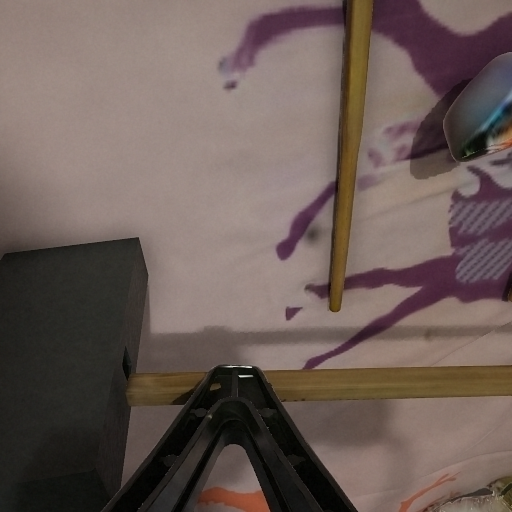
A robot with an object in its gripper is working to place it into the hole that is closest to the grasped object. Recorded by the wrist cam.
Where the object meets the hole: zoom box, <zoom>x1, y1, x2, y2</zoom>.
<zoom>70, 320, 250, 500</zoom>
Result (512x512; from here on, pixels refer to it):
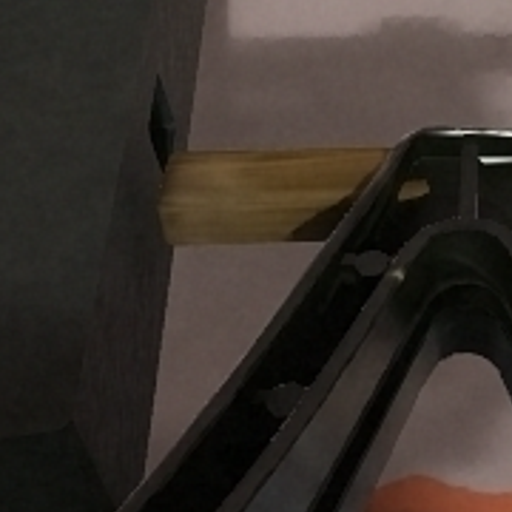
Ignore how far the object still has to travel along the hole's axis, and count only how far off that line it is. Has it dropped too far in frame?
Yes
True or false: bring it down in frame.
False
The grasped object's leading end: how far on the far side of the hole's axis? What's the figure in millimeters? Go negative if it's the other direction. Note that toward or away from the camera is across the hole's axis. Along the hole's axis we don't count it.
-9.8
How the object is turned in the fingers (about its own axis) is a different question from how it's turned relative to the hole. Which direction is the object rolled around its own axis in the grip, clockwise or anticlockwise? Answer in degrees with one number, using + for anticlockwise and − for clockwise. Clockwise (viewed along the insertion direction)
1
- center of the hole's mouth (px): (162, 128)
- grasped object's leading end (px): (165, 198)
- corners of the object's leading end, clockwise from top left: (167, 148), (176, 194), (162, 250), (153, 203)
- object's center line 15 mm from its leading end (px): (325, 195)
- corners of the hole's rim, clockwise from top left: (157, 70), (176, 126), (167, 188), (147, 130)
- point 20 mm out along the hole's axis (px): (355, 100)
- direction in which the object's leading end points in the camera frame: [-1.00, 0.00, -0.06]
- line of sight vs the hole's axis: 76°
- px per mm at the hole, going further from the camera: 2.4
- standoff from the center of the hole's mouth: 2.2 mm
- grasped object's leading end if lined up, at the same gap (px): (183, 125)
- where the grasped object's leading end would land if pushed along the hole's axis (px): (141, 202)
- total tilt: 7°
